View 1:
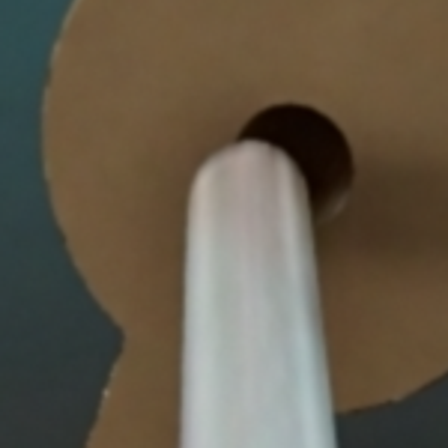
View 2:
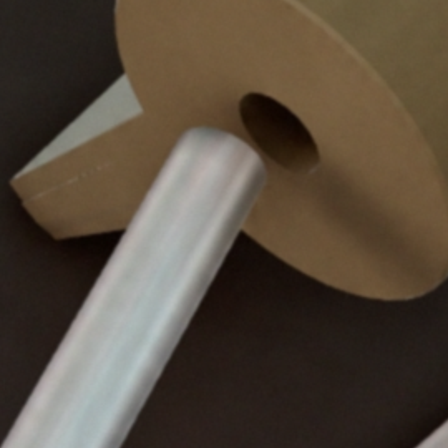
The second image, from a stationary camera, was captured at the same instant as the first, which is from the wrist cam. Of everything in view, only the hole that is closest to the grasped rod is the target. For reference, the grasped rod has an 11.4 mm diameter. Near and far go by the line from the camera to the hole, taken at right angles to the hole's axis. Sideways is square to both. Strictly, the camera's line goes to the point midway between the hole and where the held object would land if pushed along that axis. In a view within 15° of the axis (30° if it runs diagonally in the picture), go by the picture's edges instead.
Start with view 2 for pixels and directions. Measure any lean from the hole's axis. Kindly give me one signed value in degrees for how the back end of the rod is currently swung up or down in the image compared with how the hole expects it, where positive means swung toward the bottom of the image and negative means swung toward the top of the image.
+13°
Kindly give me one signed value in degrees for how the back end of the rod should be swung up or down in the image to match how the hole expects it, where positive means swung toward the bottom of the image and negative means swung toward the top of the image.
-13°
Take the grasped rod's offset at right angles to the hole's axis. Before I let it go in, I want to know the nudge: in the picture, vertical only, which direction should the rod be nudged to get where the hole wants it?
Down
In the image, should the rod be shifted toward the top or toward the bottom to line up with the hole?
Toward the bottom
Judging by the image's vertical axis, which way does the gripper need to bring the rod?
Down
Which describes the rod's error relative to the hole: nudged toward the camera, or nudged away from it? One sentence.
It's nudged away from the camera.
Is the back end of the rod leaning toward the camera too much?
Yes
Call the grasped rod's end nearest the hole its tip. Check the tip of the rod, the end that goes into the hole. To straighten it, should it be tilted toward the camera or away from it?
Toward the camera
